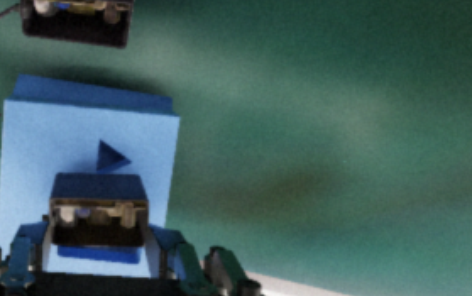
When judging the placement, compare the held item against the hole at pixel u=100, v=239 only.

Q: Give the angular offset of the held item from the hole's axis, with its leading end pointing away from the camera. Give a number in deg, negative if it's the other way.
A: -2

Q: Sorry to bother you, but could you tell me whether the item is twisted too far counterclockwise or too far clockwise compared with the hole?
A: Counterclockwise

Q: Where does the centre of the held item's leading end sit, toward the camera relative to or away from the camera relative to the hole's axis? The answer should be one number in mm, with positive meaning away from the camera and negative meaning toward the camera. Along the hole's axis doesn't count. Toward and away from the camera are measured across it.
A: -30

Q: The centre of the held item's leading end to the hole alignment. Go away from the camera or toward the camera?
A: Away

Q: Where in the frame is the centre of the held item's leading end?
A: (97, 194)

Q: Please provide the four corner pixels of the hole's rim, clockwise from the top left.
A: (60, 213), (145, 222), (139, 264), (56, 256)

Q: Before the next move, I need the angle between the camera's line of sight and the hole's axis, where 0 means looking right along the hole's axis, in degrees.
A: 24°

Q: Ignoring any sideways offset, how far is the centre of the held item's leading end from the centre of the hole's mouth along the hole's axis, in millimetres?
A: 4 mm

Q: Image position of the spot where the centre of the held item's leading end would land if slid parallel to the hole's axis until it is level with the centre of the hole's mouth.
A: (97, 191)
